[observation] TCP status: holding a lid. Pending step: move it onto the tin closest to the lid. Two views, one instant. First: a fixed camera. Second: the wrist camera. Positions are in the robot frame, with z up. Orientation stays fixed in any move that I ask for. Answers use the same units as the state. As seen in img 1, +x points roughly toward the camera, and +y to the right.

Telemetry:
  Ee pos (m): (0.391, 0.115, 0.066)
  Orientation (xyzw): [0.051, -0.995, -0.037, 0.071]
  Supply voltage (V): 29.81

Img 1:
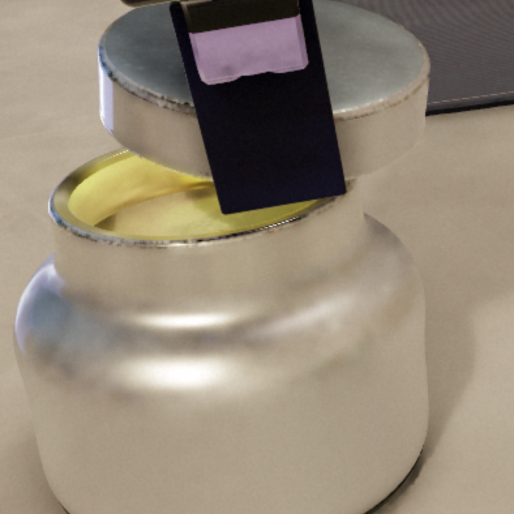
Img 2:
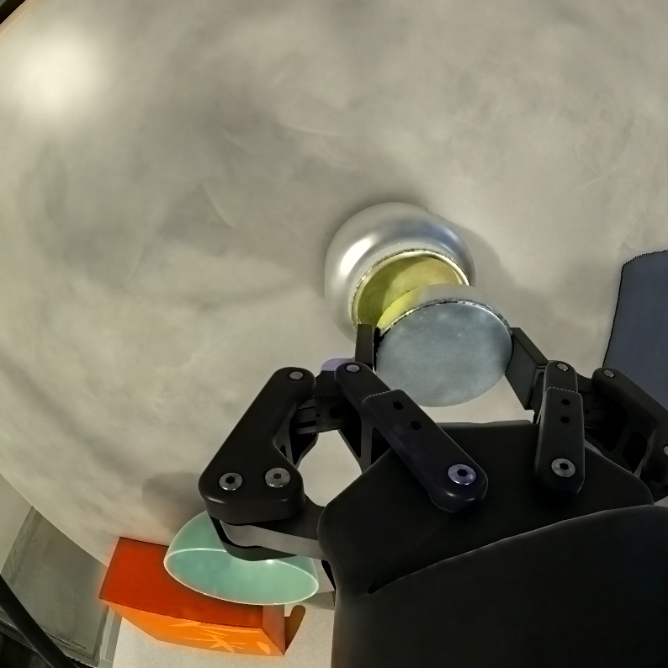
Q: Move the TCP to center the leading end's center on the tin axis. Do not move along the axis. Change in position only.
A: (0.013, -0.011, 0.000)
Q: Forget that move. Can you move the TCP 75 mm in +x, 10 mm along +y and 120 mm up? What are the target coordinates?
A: (0.466, 0.125, 0.186)
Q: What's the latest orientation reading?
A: [0.051, -0.995, -0.037, 0.071]
